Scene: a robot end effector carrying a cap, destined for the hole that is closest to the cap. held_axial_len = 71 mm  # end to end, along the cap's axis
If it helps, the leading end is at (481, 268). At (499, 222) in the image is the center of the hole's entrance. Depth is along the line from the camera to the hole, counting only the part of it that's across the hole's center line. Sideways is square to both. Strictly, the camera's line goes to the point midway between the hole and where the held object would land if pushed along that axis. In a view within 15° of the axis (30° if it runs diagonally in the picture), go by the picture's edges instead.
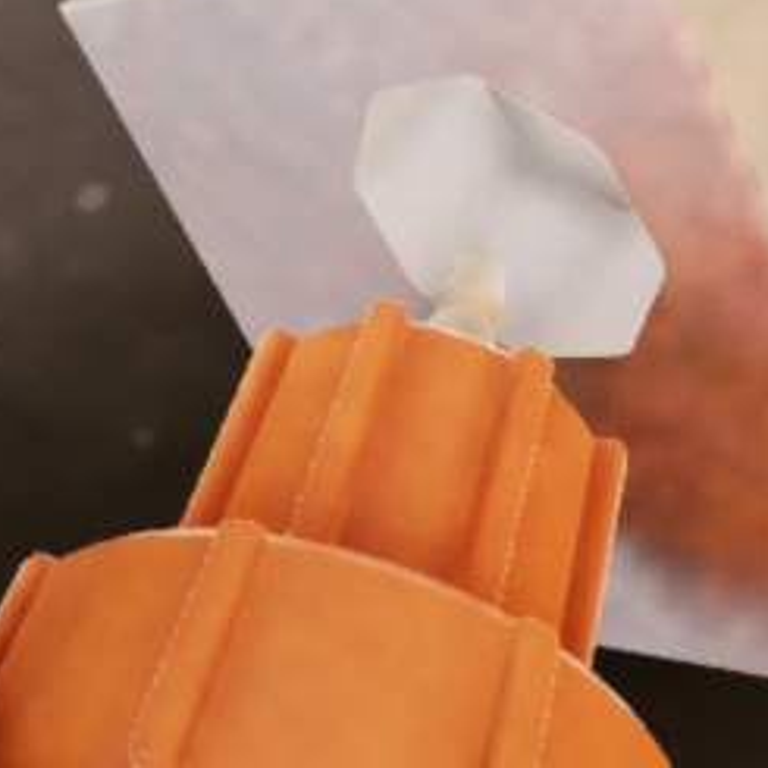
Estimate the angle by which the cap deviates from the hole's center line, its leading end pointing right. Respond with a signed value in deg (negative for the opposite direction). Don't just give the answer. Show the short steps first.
Leading end at (481, 268)
50 mm back along its center line: (349, 704)
If it were straight, that would be at (204, 624)
The difference has a component of 163.5 px right
At about 11.4 px/mm, that's 163.5 / 11.4 = 14.3 mm
Its back end leans asin(14.3 / 50) = 17° that way, so its leading end points left
Answer: -17
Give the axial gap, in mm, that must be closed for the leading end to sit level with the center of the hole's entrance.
7.5 mm
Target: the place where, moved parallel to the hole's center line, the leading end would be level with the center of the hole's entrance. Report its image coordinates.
(512, 227)
